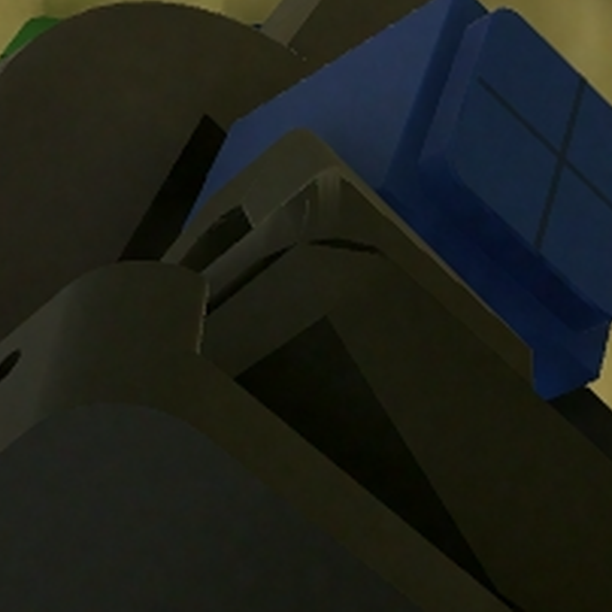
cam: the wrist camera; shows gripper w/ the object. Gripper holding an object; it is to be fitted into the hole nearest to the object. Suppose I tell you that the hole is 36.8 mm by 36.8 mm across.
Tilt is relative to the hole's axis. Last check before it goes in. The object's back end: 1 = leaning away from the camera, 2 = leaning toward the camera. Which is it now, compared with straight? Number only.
2

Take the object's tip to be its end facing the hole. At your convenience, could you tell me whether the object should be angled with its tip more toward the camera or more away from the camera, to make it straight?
Toward

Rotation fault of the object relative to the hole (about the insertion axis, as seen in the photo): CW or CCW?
CCW

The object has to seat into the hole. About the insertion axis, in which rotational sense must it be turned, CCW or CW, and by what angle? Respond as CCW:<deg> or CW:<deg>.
CW:4
